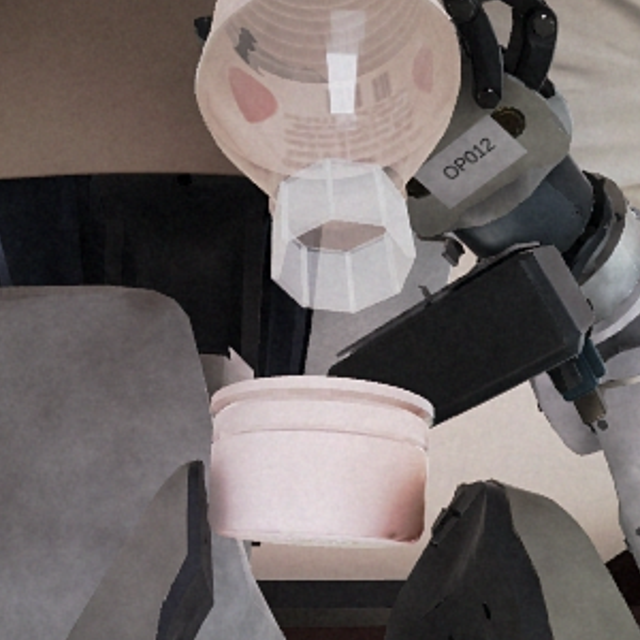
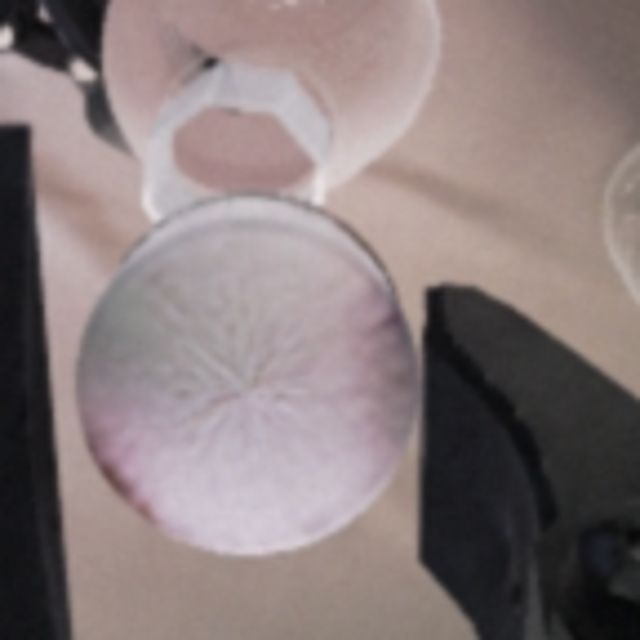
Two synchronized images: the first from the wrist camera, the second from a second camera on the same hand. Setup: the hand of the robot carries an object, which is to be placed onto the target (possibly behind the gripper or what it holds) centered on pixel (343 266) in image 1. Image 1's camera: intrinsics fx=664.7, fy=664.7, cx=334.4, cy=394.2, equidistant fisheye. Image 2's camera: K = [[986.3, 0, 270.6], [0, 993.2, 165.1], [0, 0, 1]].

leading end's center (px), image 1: (322, 410)
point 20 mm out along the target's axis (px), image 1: (350, 352)
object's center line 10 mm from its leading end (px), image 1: (319, 475)
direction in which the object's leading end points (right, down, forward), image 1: [0.05, -0.96, 0.28]
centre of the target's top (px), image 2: (233, 187)
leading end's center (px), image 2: (251, 342)
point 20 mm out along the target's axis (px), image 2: (214, 250)
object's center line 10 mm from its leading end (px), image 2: (248, 368)
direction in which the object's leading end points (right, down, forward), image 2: [0.01, -0.08, 1.00]
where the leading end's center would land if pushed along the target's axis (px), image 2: (274, 215)
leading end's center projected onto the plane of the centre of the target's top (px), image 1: (314, 250)

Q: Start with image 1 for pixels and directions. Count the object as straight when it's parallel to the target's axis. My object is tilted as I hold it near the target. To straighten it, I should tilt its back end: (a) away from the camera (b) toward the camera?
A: b

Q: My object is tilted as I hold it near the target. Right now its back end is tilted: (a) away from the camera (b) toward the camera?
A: a

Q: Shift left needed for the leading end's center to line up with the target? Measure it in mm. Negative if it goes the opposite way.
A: -5.1

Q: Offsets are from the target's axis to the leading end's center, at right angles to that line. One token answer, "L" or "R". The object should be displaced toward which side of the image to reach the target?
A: R

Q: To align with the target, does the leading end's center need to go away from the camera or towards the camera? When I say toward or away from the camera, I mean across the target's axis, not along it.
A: away

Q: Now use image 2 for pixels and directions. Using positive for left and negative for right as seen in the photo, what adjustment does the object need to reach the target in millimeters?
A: +6.5 mm

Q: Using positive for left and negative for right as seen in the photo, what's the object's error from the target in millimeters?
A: -6.5 mm
